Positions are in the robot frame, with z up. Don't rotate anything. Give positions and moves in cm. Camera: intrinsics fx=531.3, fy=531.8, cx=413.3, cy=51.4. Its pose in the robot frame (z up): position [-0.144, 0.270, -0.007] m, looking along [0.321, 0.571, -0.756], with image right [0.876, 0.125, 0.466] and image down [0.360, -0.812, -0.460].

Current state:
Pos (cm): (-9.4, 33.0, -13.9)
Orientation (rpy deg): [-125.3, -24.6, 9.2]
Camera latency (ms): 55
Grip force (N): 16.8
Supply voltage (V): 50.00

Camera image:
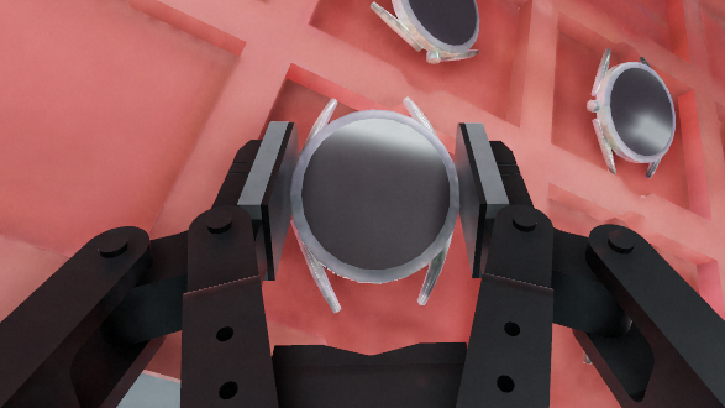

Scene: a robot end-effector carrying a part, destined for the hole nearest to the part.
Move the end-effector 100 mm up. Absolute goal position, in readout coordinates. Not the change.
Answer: (-9.4, 33.0, -3.9)
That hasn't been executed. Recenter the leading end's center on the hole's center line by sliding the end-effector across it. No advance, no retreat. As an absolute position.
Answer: (-8.4, 32.9, -13.9)
